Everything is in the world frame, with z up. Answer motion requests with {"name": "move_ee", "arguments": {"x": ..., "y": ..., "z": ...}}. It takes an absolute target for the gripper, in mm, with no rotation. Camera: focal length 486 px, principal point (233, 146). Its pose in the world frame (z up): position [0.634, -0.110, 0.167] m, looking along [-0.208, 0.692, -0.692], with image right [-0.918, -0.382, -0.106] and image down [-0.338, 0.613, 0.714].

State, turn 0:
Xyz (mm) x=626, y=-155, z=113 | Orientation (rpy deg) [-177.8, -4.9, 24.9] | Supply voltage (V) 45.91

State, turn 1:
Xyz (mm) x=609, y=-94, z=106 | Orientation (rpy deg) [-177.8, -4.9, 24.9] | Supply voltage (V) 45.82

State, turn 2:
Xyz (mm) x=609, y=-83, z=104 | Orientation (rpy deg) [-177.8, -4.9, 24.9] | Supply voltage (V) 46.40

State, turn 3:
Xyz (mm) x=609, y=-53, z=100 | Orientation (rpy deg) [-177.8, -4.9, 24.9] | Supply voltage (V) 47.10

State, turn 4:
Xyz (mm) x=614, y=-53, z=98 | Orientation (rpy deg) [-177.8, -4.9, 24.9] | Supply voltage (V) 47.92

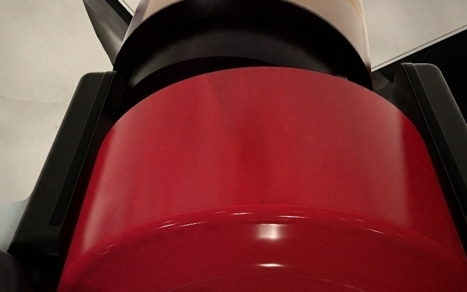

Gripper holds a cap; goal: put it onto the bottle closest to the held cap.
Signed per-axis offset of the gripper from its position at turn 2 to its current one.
x=5, y=30, z=-6

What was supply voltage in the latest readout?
47.92 V

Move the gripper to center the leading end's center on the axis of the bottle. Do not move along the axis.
{"name": "move_ee", "arguments": {"x": 618, "y": -48, "z": 98}}

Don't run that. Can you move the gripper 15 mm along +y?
{"name": "move_ee", "arguments": {"x": 614, "y": -38, "z": 98}}
